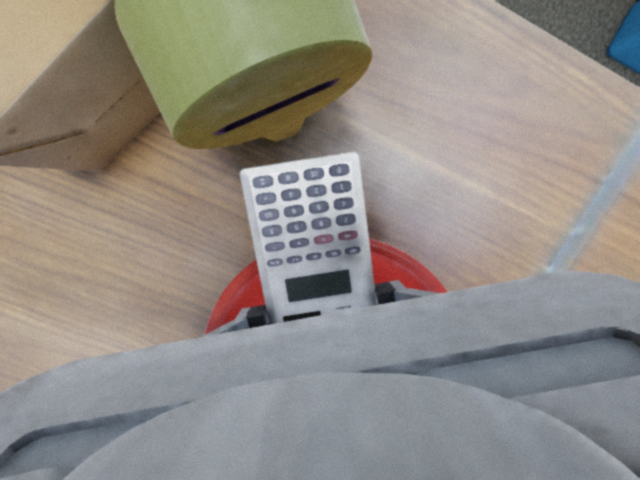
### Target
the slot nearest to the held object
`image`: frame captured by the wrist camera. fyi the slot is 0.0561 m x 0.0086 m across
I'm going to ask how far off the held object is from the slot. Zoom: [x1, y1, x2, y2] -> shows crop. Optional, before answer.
[120, 10, 480, 370]
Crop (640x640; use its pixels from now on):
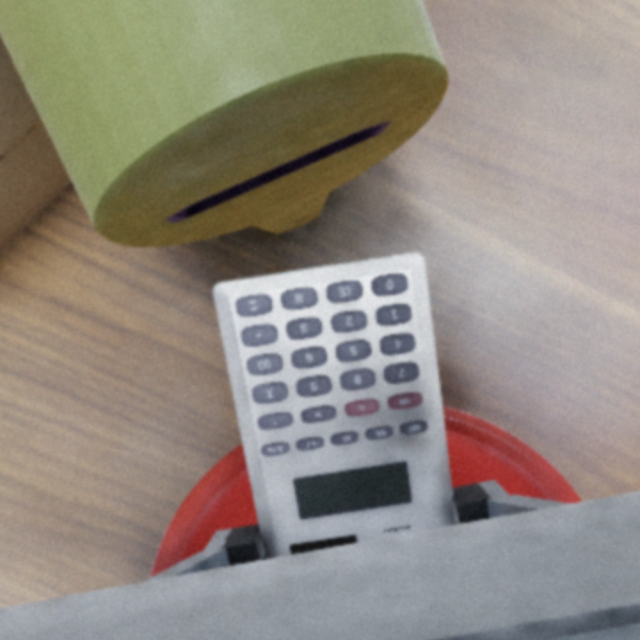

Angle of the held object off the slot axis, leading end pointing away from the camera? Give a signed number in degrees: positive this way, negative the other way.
-1.0

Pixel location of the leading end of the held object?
(317, 266)

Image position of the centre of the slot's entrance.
(277, 172)

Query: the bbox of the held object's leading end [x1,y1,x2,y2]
[213, 250, 422, 282]

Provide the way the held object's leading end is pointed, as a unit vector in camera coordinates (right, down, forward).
[-0.15, -0.97, -0.19]

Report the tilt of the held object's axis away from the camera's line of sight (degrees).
85.4

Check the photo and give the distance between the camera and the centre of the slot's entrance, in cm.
14.5 cm

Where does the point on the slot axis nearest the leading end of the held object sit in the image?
(317, 267)

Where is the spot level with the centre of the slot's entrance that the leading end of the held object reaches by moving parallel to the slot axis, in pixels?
(278, 172)
